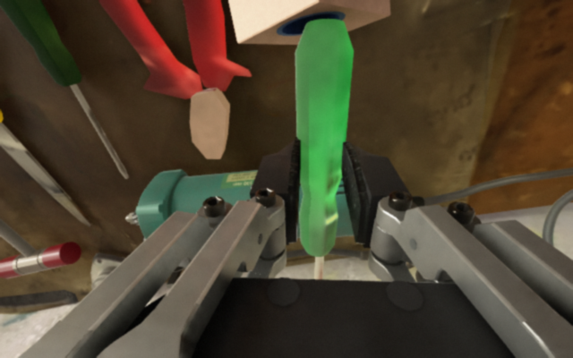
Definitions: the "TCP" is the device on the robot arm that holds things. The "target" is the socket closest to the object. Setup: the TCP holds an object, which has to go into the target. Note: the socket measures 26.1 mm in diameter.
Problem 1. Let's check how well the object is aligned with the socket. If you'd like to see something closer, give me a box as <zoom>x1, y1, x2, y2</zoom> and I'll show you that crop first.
<zoom>180, 0, 470, 290</zoom>
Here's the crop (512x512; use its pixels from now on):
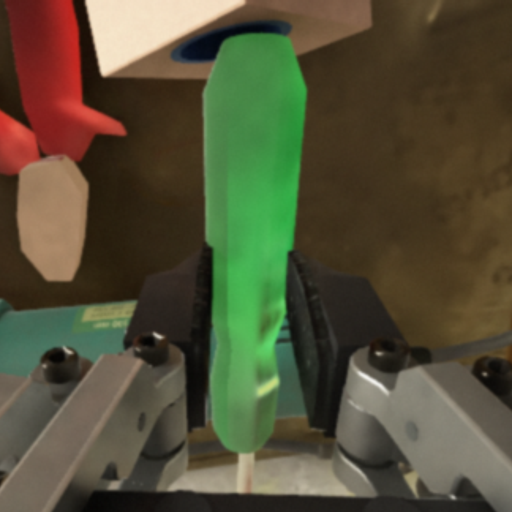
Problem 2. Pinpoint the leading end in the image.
[256, 42]
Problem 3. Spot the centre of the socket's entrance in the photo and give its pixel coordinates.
[230, 44]
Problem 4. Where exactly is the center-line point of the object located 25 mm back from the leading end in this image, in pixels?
[252, 153]
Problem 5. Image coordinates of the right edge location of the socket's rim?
[282, 31]
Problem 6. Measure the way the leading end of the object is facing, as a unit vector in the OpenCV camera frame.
[0.00, -0.95, -0.30]
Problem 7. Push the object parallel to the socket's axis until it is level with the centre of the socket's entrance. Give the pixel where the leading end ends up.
[254, 28]
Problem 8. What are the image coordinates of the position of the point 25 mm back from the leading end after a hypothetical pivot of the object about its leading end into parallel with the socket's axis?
[270, 151]
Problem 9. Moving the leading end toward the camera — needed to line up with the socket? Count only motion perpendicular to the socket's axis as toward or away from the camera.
No
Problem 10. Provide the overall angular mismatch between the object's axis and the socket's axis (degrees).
10°
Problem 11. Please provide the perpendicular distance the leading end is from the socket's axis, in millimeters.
10 mm
